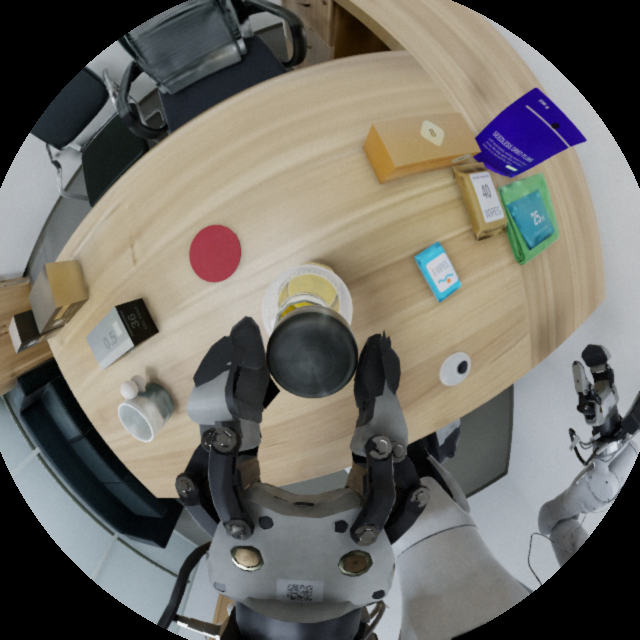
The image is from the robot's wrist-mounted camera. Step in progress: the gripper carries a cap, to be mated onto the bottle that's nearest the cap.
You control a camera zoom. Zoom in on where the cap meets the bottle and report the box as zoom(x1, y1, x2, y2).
zoom(240, 290, 400, 450)
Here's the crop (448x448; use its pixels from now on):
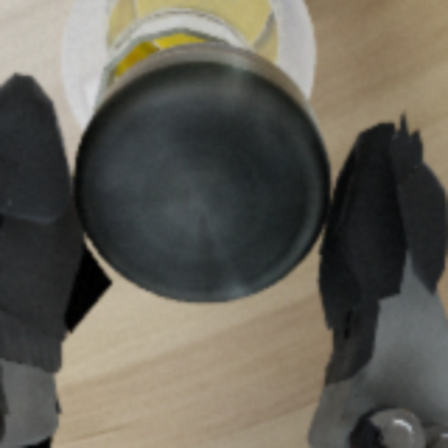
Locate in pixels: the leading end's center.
(205, 155)
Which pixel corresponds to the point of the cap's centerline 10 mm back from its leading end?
(203, 177)
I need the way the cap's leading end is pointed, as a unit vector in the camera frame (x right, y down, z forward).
[0.01, -0.26, 0.97]
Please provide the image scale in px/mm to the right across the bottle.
4.9
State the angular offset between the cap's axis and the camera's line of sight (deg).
21
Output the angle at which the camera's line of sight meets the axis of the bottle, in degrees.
17
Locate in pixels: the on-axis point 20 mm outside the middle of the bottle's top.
(172, 146)
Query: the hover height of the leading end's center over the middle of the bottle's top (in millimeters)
18
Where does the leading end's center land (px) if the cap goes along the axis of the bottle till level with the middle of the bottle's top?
(207, 123)
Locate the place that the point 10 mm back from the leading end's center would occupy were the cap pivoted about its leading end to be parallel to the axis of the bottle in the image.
(203, 176)
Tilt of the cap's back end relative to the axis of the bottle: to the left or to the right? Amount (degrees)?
1° left
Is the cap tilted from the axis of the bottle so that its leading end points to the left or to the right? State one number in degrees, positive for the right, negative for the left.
1
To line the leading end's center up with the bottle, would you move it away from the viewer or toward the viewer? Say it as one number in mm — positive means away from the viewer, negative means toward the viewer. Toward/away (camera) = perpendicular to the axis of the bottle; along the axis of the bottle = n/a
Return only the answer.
-1
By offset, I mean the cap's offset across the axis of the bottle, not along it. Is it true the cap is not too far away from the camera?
No
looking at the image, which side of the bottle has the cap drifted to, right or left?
right
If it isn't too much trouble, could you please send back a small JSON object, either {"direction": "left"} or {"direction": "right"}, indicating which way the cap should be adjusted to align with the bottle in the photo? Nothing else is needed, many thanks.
{"direction": "left"}
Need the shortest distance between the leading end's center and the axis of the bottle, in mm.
6
